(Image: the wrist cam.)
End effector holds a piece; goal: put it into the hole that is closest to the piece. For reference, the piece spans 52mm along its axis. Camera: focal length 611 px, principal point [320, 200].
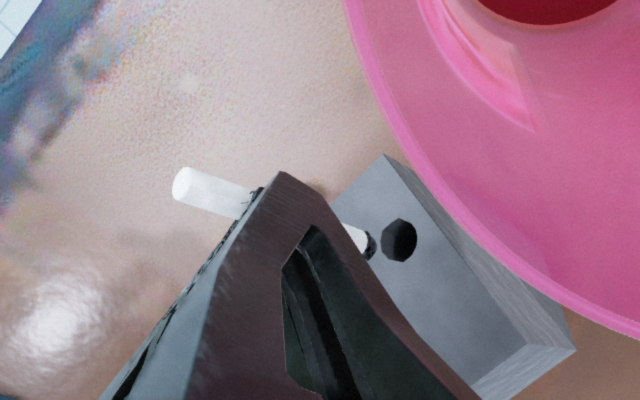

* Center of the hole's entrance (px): [399, 240]
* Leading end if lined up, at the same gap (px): [368, 228]

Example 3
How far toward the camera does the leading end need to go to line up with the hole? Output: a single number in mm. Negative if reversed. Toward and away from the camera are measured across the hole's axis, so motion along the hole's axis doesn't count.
-3

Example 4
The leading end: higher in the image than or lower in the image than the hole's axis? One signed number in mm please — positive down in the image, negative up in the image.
4
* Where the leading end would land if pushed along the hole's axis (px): [404, 259]
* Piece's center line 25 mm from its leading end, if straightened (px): [311, 229]
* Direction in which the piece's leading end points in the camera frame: [0.74, 0.28, 0.61]

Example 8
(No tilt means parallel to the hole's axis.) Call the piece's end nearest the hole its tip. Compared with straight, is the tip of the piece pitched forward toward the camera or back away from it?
The tip is pitched forward toward the camera.
